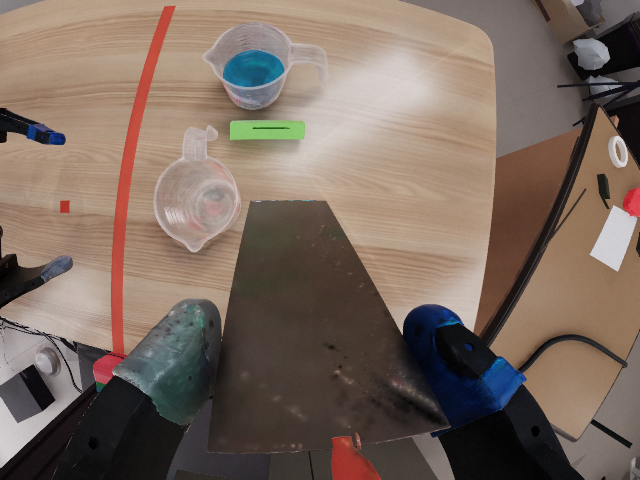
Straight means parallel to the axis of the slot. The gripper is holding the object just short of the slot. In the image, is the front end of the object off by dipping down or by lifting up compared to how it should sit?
down
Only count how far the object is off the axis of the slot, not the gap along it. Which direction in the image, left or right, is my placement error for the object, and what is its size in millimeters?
Right, 4 mm
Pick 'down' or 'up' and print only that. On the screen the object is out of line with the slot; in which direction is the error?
down
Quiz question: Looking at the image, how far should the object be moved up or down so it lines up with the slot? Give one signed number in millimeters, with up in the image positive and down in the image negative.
+15 mm
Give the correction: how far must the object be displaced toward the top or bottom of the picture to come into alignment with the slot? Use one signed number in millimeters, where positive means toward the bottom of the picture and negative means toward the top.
-15 mm
